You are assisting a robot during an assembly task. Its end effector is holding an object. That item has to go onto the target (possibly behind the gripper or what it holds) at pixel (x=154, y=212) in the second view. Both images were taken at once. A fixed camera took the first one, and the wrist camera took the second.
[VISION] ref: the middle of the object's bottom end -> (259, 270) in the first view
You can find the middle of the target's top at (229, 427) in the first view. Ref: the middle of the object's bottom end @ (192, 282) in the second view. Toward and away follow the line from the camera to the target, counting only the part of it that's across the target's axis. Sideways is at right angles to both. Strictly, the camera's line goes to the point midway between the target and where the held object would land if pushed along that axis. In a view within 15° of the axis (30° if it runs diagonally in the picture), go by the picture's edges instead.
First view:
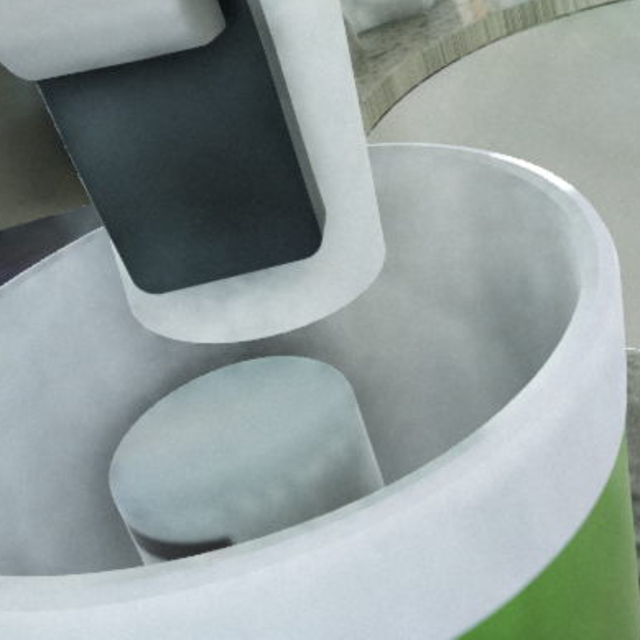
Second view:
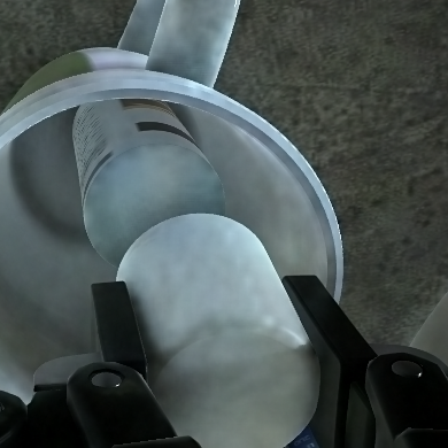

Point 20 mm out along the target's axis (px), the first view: (180, 305)
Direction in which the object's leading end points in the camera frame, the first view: [0.11, 0.91, 0.41]
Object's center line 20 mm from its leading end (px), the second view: (209, 334)
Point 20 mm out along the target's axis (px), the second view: (166, 244)
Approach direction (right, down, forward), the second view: [-0.03, -0.30, 0.95]
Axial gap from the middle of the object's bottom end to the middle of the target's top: 19 mm
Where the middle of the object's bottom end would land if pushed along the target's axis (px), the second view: (179, 248)
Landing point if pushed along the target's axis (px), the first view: (300, 386)
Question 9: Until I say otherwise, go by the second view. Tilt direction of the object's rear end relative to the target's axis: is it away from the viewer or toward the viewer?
Away
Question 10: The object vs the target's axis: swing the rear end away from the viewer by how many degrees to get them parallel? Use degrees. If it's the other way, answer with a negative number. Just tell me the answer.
-6
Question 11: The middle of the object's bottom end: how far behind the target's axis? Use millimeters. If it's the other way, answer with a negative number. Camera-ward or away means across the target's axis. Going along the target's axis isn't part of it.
+11
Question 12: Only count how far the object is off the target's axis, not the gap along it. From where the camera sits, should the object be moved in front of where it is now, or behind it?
in front
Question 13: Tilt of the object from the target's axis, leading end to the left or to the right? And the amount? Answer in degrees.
2° right
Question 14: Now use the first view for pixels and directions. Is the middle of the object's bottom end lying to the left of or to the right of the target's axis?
Right
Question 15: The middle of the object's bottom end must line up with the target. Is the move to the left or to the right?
Left
